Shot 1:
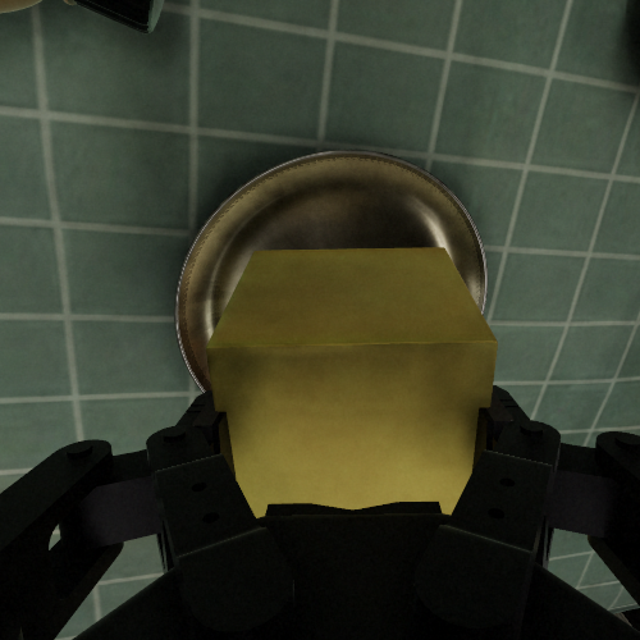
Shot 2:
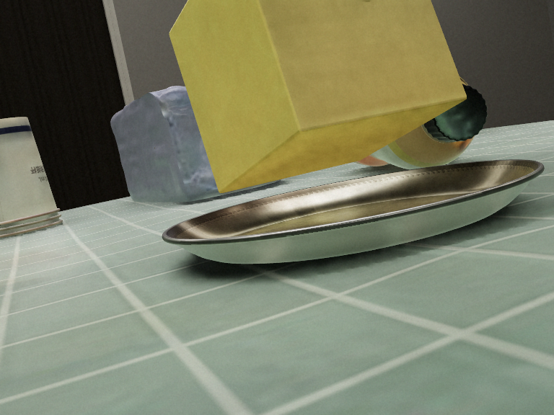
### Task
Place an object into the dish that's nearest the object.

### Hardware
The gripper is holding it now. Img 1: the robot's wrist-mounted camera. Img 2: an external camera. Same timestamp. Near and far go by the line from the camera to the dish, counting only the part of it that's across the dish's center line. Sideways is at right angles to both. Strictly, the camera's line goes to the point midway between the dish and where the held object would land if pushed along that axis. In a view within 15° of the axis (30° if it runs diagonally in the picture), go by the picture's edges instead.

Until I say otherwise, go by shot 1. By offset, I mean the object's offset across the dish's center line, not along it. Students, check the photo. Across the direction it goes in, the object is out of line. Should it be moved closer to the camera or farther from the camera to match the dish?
Farther

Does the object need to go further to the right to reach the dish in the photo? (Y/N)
Y

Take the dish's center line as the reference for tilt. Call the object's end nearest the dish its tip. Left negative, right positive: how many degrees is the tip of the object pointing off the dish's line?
13°

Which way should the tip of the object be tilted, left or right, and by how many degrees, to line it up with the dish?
Left, 13 degrees
